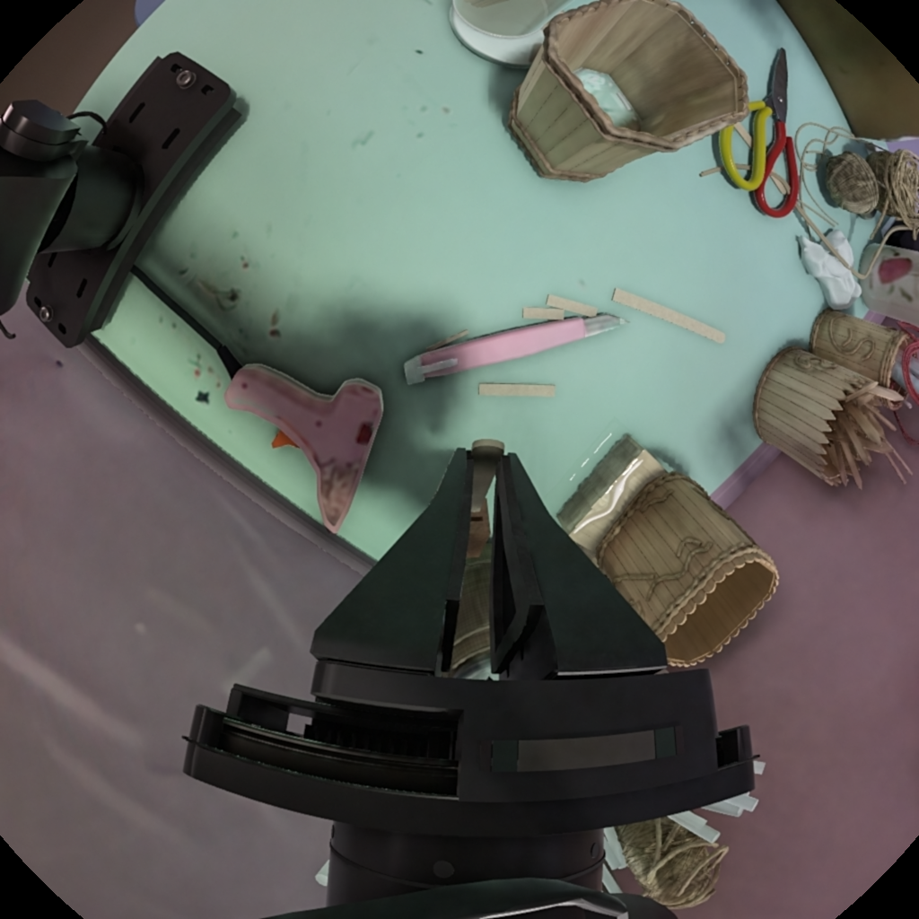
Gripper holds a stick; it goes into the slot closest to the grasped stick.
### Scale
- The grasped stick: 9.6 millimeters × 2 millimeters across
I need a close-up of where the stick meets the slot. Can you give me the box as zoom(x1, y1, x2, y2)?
zoom(410, 440, 510, 540)
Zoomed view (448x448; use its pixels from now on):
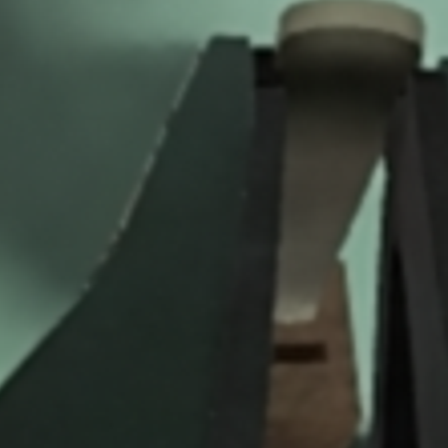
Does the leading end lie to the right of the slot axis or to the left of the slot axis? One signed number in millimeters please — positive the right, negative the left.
-3.7
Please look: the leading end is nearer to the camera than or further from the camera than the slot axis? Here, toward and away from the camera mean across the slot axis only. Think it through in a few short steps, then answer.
Leading end at (271, 313), slot at (288, 353)
Gap along the axis ≈ 22.1 mm
Pushed straight in, it lands at (248, 381)
Its miss has a component of 39.3 px nearer to the camera
Scale that way ≈ 6.81 px/mm
Offset = 39.3 / 6.81 = 5.8 mm
Final answer: nearer
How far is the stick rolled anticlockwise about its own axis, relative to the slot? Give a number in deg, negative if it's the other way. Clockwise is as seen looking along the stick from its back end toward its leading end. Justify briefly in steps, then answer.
Across its leading end, its midline runs from (244, 311) to (298, 315)
Matched to the slot, that would run from (244, 314) to (298, 312)
So it's rolled about 7° clockwise
Final answer: -7
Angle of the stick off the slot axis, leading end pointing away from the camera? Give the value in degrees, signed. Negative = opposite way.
15
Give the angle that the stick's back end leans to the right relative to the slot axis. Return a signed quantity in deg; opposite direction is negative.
0
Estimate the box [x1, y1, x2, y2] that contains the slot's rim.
[247, 341, 329, 365]
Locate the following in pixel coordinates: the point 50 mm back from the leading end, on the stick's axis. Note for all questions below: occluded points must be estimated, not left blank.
(297, 225)
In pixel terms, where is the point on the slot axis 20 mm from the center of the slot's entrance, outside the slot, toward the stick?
(311, 291)
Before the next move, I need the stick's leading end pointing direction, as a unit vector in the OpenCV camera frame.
[-0.02, 0.29, 0.96]
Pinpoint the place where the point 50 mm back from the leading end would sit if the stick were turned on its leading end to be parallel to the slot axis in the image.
(341, 105)
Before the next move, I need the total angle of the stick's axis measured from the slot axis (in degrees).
15°
